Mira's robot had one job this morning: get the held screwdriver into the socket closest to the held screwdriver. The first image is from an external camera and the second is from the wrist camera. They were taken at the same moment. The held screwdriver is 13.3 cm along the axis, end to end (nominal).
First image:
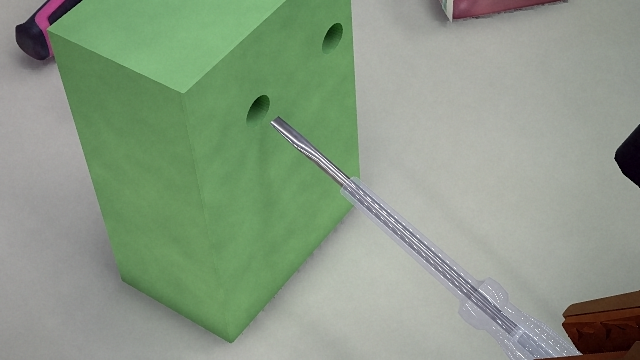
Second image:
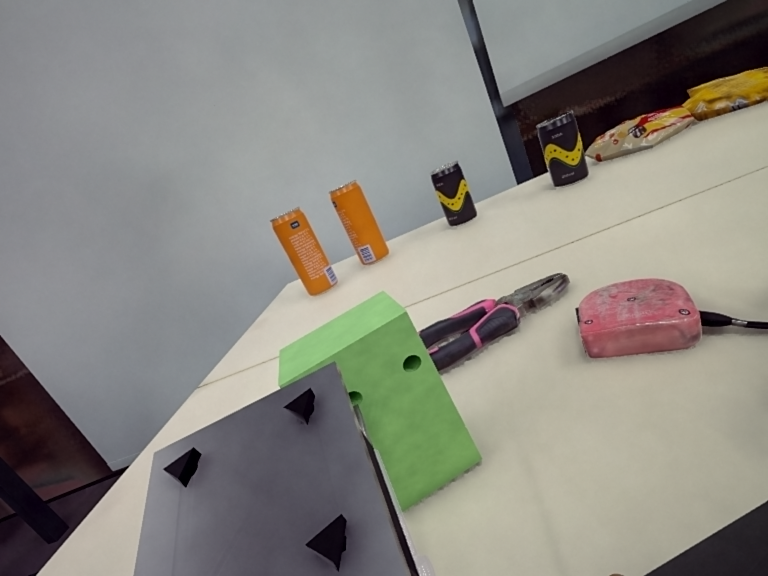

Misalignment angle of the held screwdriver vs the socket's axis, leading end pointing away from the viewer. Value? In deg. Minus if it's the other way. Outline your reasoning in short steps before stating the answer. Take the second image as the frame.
Leading end at (354, 405)
10 mm back along its center line: (361, 425)
If it were straight, that would be at (358, 418)
The difference has a component of 8.1 px away from the viewer
At about 2.19 px/mm, that's 8.1 / 2.19 = 3.7 mm
Its tail end leans asin(3.7 / 10) = 22° that way, so its leading end points toward the viewer
Final answer: -22
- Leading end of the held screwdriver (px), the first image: (274, 119)
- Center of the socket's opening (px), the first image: (258, 111)
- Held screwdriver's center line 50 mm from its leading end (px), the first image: (438, 263)
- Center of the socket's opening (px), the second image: (352, 400)
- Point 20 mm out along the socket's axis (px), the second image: (361, 425)
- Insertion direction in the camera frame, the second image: [-0.25, -0.21, 0.95]
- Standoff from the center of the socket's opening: 4.8 mm
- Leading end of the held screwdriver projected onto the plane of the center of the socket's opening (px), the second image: (352, 400)
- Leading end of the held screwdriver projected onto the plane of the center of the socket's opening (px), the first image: (257, 112)
